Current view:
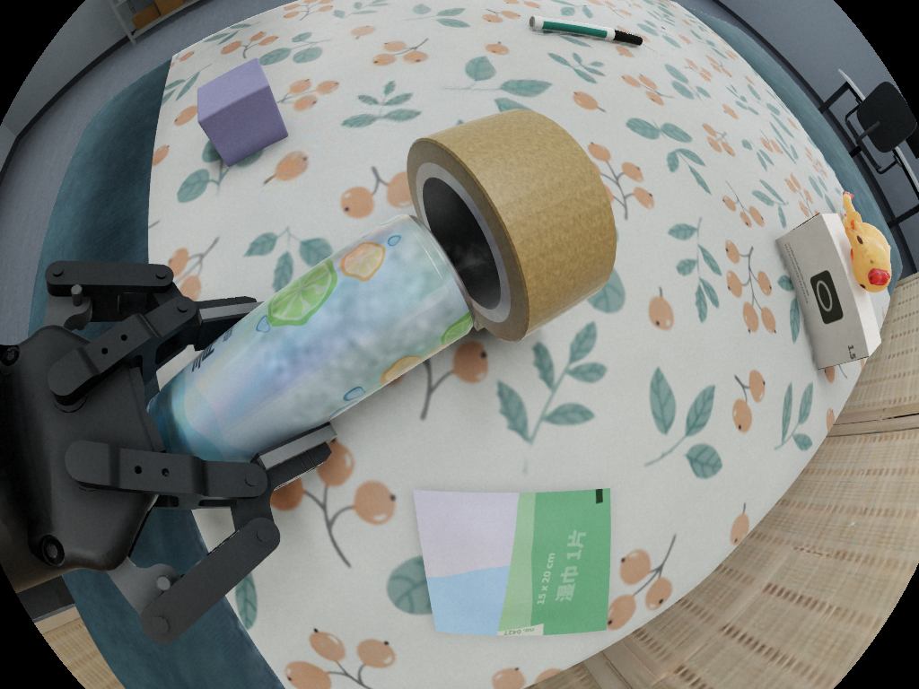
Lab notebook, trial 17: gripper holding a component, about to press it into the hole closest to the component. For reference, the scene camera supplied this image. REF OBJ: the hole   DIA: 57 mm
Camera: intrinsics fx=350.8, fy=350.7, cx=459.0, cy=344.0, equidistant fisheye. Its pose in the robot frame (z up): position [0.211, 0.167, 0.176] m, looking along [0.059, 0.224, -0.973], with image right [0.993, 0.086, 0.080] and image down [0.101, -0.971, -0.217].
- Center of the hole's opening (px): [458, 245]
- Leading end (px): [443, 267]
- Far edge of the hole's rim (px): [441, 254]
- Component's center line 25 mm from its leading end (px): [390, 299]
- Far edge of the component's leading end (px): [435, 270]
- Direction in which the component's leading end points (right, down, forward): [0.84, -0.53, 0.08]
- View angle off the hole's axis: 72.1 deg
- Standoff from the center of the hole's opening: 7.5 mm
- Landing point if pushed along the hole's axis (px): [459, 259]
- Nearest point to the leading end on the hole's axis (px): [441, 253]

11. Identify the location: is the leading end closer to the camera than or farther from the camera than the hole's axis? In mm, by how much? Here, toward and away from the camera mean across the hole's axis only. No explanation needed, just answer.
7.4 mm farther

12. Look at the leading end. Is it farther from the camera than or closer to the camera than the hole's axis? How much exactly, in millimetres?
7.4 mm farther

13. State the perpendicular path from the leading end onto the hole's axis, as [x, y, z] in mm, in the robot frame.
[-1.3, 1.7, 8.9]

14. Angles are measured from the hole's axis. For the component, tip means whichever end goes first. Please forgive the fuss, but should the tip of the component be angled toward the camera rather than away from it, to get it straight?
No

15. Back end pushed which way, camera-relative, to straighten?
Toward the camera.

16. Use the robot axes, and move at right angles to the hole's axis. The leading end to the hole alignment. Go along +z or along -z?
+z

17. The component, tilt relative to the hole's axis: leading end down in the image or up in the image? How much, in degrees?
3.4 deg up

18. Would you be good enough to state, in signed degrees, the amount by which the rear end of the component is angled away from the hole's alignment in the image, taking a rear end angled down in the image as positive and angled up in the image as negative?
+3.4°

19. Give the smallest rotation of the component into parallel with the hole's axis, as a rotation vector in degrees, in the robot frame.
[-4, 5, -1]
